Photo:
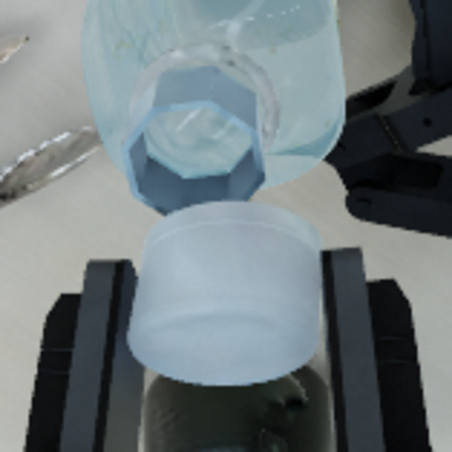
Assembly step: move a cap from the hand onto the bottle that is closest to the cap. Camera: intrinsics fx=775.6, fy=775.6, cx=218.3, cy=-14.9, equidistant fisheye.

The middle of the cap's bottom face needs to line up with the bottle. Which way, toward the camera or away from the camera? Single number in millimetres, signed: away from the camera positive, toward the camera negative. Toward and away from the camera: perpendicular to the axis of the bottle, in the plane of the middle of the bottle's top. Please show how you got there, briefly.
Leading end at [233, 251], bottle at [193, 164]
Gap along the axis ≈ 12.4 mm
Pushed straight on, it lands at [234, 214]
Its miss has a component of 46.8 px away from the camera
Scale that way ≈ 4.47 px/mm
Offset = 46.8 / 4.47 = 10.5 mm
Answer: -10.5

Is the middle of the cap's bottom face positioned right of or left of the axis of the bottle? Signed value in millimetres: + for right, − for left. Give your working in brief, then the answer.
Leading end at [233, 251], bottle at [193, 164]
Gap along the axis ≈ 12.4 mm
Pushed straight on, it lands at [234, 214]
Its miss has a component of 43.6 px right
Scale that way ≈ 5.3 px/mm
Offset = 43.6 / 5.3 = 8.2 mm
Answer: 8.2

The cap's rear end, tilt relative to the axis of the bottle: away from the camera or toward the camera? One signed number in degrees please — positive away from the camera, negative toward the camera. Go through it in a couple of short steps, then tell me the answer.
If it were straight, the cap would be seen about 36° from end-on
It's seen about 58° from end-on
Its rear end leans 58 - 36 = 22° away from the camera, so its leading end points toward the camera
Answer: 22

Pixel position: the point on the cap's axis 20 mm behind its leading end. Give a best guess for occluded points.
[232, 351]

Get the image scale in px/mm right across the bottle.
5.4

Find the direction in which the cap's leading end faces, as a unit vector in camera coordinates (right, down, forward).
[0.02, -0.62, 0.79]
